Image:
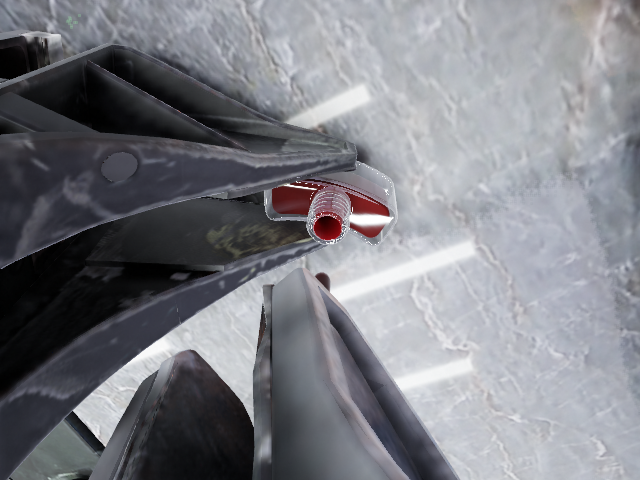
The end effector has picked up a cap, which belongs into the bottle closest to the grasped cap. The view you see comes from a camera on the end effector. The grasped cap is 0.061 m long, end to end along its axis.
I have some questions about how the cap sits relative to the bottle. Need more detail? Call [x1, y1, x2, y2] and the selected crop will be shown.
[250, 180, 390, 320]
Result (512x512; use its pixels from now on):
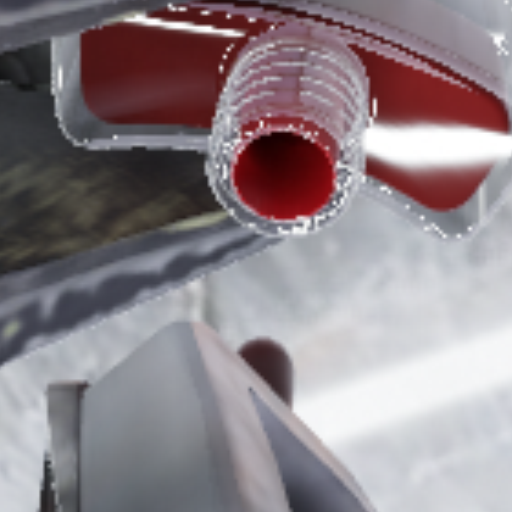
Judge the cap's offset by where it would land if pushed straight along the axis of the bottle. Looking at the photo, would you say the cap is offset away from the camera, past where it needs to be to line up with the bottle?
No
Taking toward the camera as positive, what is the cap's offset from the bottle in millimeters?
2 mm
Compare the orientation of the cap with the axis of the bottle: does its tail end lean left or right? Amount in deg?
Hard to tell from this view: somewhere between 8° left and 28° right. A closer look or another angle would help.
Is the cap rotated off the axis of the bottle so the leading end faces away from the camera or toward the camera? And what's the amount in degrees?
Unclear from this view: somewhere between 8° toward and 28° away. I'd look again from closer, or from another side.
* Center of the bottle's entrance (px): (283, 176)
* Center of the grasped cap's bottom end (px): (261, 359)
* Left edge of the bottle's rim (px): (234, 170)
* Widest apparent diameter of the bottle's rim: 99 px
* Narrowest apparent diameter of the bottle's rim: 88 px
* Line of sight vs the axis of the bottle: 27°
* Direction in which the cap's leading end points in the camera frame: [-0.02, -0.46, 0.89]
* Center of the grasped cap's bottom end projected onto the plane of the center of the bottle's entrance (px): (289, 153)
